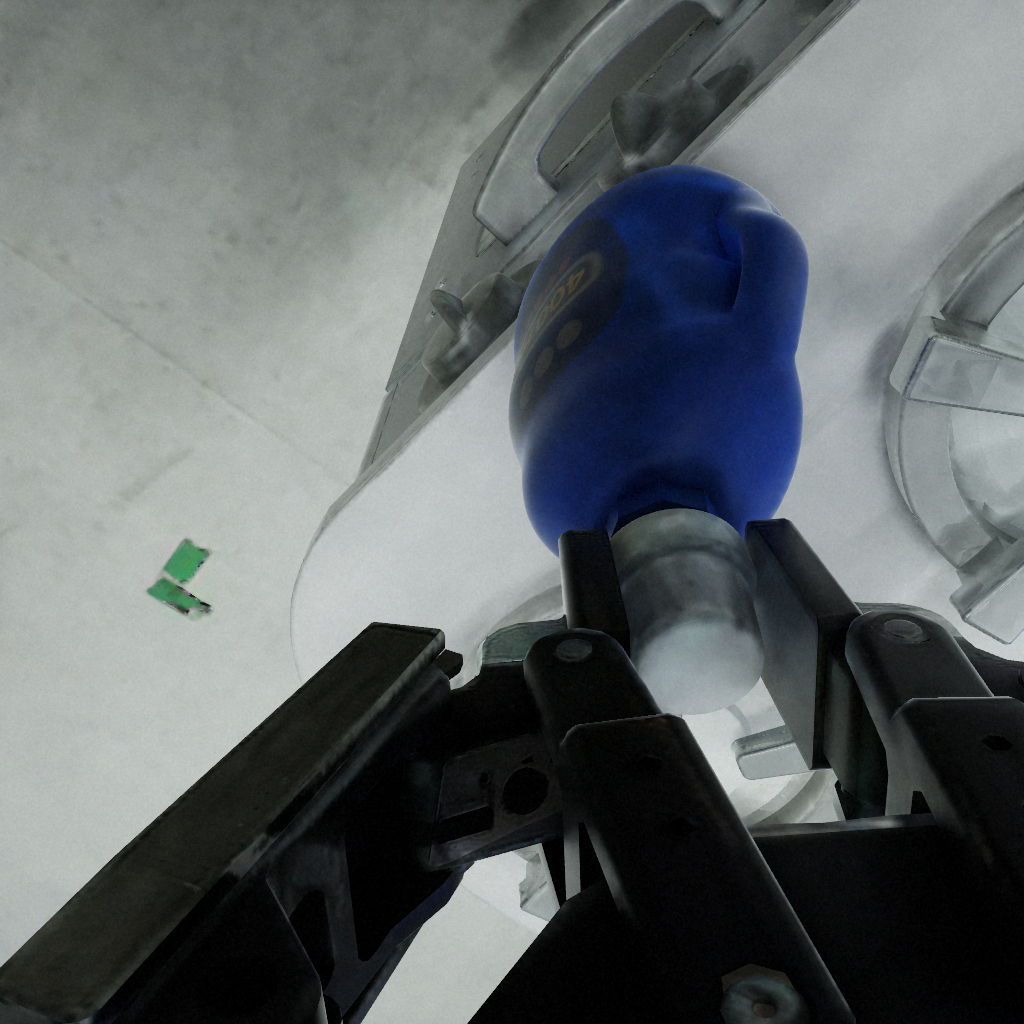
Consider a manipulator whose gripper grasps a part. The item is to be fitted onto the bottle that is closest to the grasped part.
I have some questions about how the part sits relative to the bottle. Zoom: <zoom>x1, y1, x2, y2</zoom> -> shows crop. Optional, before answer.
<zoom>530, 480, 800, 750</zoom>
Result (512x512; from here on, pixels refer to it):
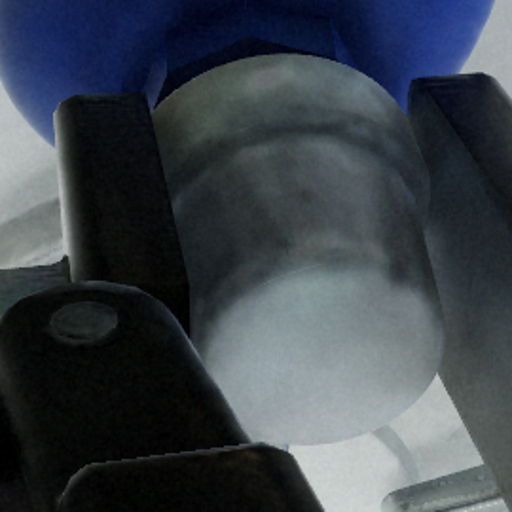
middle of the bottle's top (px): [256, 136]
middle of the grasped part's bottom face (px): [268, 173]
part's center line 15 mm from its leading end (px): [301, 284]
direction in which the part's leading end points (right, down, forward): [-0.05, -0.53, 0.85]
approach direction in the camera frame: [0.06, -0.54, 0.84]
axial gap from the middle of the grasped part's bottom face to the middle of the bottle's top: 3.3 mm
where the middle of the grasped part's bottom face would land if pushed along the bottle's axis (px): [265, 150]
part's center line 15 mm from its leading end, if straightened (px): [281, 286]
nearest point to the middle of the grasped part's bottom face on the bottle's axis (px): [259, 159]
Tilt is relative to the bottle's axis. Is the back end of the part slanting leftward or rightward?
It slants rightward.
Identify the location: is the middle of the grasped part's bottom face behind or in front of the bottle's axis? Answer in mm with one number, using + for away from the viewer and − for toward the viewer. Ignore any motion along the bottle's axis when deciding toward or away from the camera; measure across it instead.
1.5
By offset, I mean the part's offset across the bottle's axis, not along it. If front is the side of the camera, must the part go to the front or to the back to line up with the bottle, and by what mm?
To the front, 1.5 mm.
